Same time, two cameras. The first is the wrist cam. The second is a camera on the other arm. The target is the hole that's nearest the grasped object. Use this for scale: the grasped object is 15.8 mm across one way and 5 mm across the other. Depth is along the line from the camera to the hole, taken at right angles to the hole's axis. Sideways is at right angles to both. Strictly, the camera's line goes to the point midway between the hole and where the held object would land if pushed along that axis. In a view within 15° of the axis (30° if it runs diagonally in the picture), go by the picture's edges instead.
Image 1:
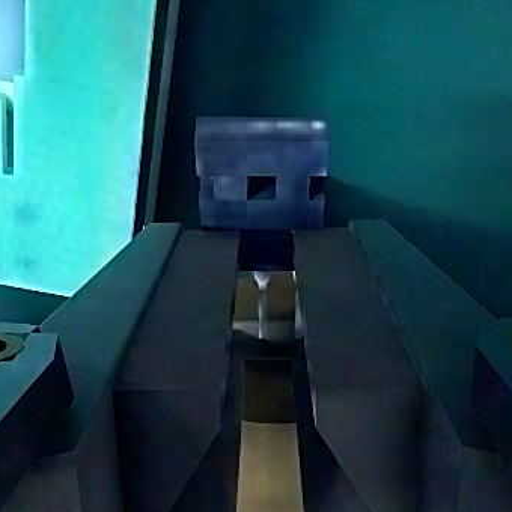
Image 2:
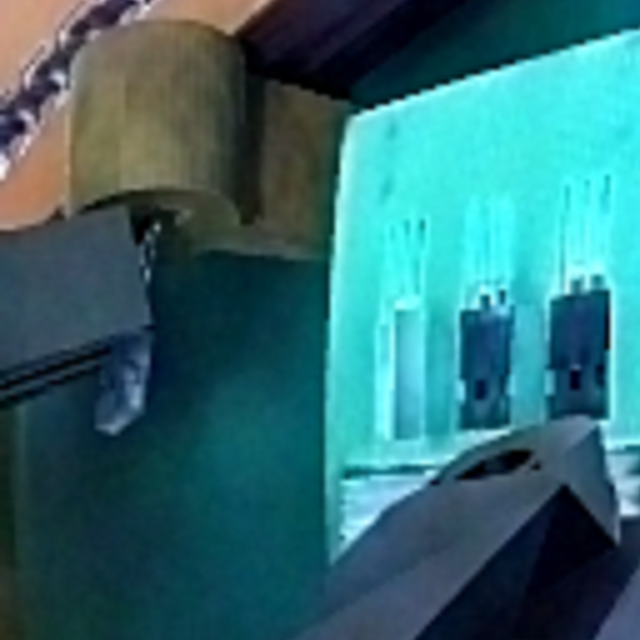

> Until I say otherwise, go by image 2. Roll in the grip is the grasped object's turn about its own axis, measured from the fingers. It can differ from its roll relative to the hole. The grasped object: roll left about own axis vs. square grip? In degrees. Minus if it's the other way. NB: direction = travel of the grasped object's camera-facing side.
-1
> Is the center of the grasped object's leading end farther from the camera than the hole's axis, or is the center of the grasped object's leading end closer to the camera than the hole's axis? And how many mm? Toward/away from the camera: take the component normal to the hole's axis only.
3.9 mm closer
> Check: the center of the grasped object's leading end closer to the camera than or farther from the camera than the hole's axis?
closer
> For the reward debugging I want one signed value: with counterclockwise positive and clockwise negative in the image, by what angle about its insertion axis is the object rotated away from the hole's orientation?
2°
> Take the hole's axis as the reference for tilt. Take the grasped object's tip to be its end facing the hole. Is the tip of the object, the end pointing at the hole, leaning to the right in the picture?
Yes
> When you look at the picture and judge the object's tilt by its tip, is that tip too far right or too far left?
The tip is too far right.
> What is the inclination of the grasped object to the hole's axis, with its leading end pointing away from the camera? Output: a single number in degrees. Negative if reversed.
4
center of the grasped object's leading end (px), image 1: (262, 337)
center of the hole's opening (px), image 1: (282, 339)
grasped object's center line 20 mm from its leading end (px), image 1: (262, 236)
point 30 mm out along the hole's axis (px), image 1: (277, 158)
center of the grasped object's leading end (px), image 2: (146, 234)
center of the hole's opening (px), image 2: (152, 227)
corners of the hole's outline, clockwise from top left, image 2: (115, 243), (155, 206), (191, 212), (149, 248)
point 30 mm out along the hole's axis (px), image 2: (156, 380)
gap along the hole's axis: 2.7 mm
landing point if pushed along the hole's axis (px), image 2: (146, 220)
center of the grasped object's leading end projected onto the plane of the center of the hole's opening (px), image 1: (263, 351)
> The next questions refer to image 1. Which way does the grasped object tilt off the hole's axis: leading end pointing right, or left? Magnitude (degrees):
1° left
